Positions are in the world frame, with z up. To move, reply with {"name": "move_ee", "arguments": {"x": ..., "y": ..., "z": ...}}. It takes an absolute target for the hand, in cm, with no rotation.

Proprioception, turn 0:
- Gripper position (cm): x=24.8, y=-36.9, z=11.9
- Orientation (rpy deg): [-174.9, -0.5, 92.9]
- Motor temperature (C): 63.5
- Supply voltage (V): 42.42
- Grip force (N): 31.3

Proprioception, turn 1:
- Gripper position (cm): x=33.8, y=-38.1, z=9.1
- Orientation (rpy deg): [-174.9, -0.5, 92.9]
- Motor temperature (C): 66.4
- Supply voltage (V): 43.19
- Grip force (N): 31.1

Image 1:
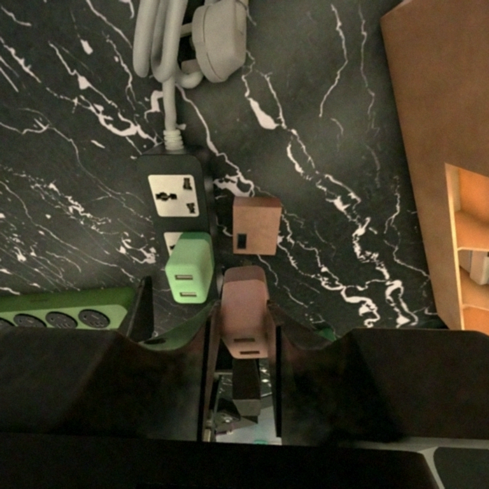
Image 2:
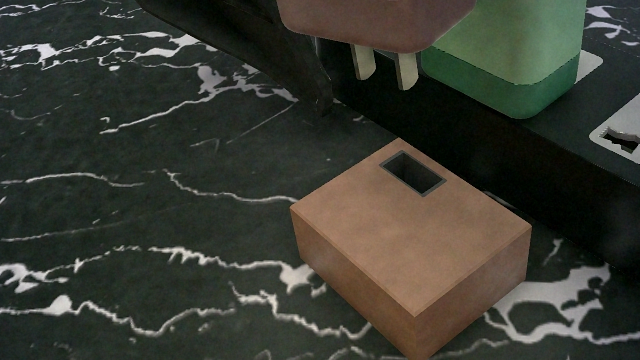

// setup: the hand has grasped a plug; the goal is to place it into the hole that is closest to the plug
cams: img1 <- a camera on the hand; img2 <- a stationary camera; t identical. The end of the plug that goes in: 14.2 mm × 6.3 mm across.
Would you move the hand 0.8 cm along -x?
{"name": "move_ee", "arguments": {"x": 33.0, "y": -38.1, "z": 9.1}}
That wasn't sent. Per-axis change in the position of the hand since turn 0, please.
x=9.0, y=-1.2, z=-2.8
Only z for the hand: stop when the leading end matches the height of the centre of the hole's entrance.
{"name": "move_ee", "arguments": {"x": 33.8, "y": -38.1, "z": 5.6}}
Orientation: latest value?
[-174.9, -0.5, 92.9]
